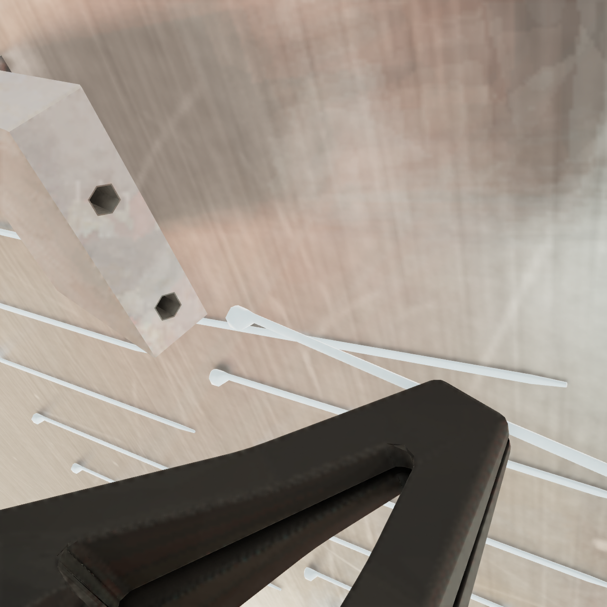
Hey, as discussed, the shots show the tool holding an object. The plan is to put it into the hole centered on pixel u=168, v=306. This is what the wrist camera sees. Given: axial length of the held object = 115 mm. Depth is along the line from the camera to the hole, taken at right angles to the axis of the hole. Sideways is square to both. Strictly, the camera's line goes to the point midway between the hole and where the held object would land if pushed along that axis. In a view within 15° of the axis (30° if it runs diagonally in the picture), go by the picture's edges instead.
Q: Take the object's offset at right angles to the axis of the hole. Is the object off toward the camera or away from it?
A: away

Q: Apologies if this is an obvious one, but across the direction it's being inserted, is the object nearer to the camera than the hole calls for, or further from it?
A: further

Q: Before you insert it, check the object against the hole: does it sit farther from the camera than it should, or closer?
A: Farther

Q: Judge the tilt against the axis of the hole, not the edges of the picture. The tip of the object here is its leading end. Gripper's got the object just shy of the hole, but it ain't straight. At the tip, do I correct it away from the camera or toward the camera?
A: Away

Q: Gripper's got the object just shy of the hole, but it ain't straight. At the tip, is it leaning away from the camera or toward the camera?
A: Toward

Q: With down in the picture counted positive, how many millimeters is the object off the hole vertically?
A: -4.6 mm

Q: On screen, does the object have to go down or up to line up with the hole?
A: Down

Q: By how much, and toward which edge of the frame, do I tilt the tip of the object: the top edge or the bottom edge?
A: 3.3° toward the top edge

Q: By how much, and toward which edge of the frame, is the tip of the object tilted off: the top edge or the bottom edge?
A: 3.3° toward the bottom edge
